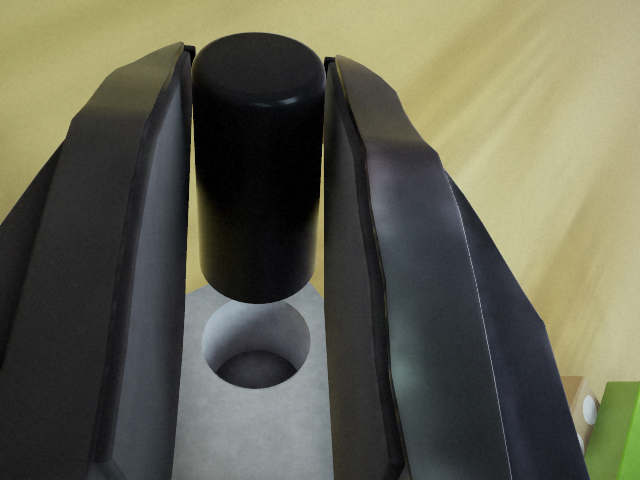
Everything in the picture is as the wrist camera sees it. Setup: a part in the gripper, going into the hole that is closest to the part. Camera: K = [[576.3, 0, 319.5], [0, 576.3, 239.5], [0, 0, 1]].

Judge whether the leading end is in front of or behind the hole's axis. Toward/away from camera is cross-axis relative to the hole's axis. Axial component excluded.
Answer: Behind

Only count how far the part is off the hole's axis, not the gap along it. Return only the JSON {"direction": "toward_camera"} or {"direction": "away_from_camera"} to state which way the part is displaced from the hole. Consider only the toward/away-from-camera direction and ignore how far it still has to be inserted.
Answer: {"direction": "away_from_camera"}

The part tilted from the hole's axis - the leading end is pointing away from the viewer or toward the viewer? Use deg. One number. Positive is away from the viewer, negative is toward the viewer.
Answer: -1

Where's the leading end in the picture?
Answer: (258, 258)

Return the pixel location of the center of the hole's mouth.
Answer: (256, 339)

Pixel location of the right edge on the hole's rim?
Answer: (310, 338)

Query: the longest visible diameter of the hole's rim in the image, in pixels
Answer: 109

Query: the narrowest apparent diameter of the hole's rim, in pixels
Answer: 93

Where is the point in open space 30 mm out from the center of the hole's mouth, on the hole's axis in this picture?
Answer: (256, 209)

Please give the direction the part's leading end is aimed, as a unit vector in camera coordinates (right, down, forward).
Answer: [-0.08, 0.67, 0.73]

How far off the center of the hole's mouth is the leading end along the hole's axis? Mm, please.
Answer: 18.3 mm

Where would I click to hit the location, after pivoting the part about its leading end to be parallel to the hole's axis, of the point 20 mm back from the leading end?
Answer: (259, 146)

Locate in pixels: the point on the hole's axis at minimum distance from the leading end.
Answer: (256, 268)

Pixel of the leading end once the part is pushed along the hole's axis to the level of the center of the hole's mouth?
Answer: (258, 328)

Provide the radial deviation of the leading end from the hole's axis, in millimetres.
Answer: 1.9
